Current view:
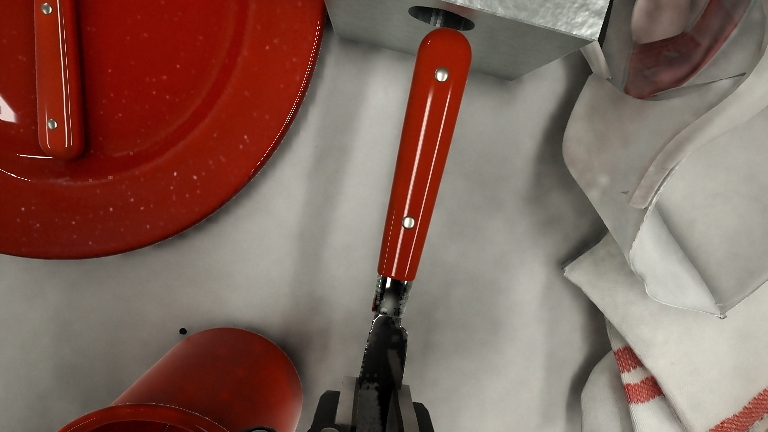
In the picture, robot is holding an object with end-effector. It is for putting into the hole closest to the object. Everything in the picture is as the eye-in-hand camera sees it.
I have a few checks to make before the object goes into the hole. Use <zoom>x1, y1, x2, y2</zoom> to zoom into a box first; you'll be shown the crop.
<zoom>310, 0, 580, 270</zoom>
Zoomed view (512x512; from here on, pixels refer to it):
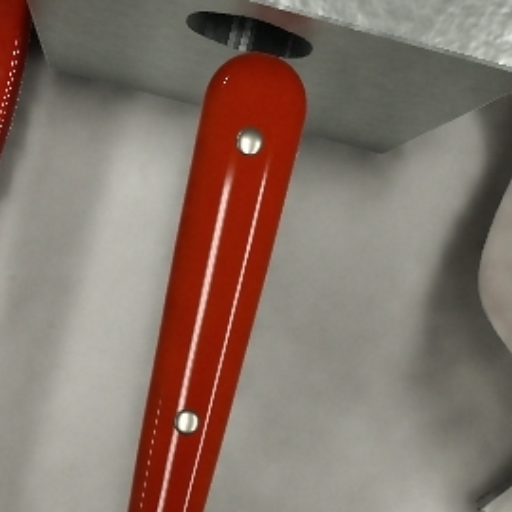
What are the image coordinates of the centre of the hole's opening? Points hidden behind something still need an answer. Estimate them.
[249, 35]
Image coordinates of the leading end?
[266, 55]
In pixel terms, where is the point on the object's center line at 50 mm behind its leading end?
[204, 329]
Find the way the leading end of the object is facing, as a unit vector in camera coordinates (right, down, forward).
[0.21, -0.97, -0.10]
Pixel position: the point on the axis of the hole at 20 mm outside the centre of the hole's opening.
[221, 149]
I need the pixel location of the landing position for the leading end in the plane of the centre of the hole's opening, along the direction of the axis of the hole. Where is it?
[269, 40]
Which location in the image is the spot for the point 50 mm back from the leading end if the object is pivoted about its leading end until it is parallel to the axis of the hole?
[198, 328]
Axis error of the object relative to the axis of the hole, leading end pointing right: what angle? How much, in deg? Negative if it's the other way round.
-1
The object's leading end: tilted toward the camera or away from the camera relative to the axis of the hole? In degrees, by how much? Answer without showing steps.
away, 4°
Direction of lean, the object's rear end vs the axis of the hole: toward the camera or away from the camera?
toward
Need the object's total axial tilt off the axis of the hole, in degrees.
4°
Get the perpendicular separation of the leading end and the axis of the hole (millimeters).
3.8 mm
